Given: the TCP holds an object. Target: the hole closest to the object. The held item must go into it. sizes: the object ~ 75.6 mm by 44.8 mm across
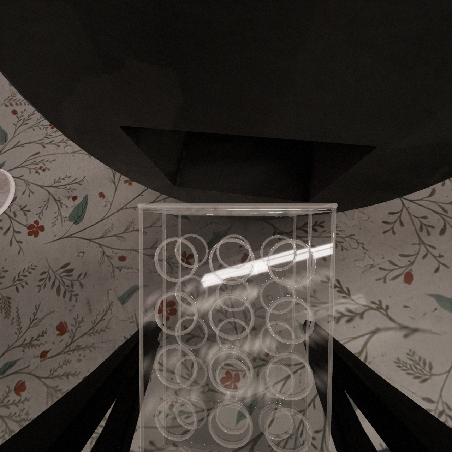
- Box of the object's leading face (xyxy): [135, 202, 339, 211]
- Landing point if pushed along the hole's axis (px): [237, 187]
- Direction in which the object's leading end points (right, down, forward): [0.01, -1.00, -0.02]
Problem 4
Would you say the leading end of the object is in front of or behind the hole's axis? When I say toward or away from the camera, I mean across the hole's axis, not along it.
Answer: Behind
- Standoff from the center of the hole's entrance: 12 mm
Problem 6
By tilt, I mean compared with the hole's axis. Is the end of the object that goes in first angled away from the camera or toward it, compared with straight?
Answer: toward
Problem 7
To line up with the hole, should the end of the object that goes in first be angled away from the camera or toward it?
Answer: away
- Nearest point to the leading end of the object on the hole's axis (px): [233, 198]
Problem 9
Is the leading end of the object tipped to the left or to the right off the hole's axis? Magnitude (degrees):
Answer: Left, 8°
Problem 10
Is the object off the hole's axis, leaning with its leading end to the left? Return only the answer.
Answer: Yes
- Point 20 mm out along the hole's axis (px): [230, 218]
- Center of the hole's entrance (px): [237, 174]
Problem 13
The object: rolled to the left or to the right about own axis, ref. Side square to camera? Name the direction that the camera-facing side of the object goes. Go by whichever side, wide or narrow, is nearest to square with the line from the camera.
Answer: Left
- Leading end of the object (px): [234, 208]
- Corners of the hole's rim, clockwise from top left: [118, 125], [378, 146], [307, 202], [174, 186]
